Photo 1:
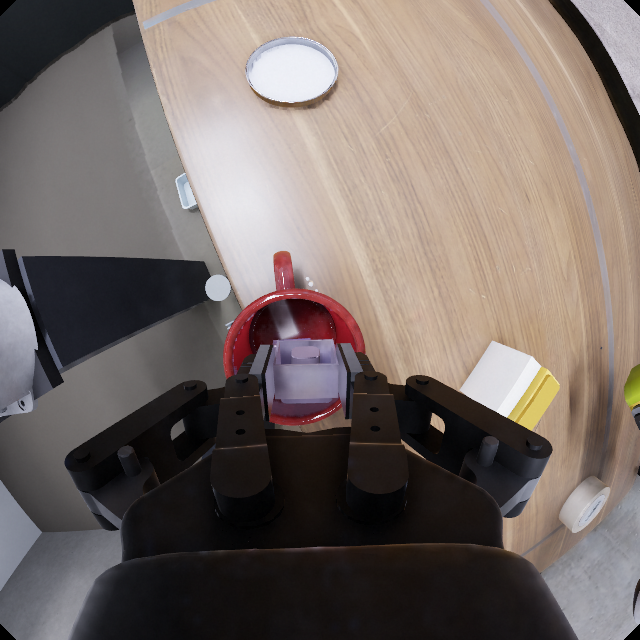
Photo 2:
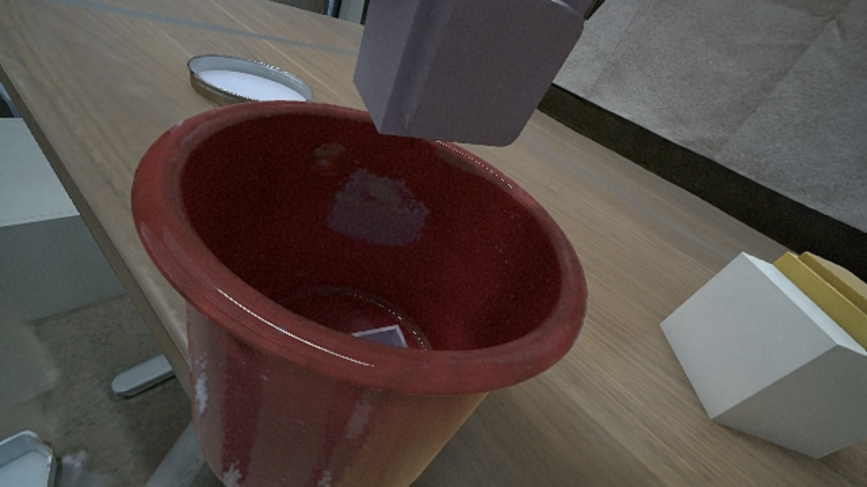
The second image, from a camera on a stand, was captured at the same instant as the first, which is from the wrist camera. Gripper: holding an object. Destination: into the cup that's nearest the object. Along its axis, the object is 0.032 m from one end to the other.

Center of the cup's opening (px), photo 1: (295, 362)
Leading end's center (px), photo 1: (305, 355)
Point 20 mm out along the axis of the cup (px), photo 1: (296, 373)
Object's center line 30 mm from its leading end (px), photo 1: (306, 380)
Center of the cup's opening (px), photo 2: (403, 190)
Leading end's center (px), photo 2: (431, 115)
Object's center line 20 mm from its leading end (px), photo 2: (469, 20)
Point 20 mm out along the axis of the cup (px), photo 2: (434, 103)
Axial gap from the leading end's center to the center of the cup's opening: 14.7 mm
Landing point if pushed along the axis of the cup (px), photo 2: (411, 171)
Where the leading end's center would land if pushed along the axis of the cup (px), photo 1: (304, 348)

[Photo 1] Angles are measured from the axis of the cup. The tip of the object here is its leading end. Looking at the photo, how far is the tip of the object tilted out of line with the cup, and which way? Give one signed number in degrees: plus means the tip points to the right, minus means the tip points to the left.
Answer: 4°

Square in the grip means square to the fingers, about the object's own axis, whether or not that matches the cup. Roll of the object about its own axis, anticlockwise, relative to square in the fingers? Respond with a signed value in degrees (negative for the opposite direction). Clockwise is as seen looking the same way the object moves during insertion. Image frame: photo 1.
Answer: 0

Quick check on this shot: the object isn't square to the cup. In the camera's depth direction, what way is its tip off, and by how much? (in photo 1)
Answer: Toward the camera, 8°

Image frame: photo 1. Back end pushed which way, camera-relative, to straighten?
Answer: Toward the camera.

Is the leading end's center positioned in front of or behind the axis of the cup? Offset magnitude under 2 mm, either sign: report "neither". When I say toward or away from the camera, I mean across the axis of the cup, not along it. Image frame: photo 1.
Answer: In front

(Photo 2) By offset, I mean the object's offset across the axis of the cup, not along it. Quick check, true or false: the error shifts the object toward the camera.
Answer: False

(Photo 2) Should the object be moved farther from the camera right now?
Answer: No
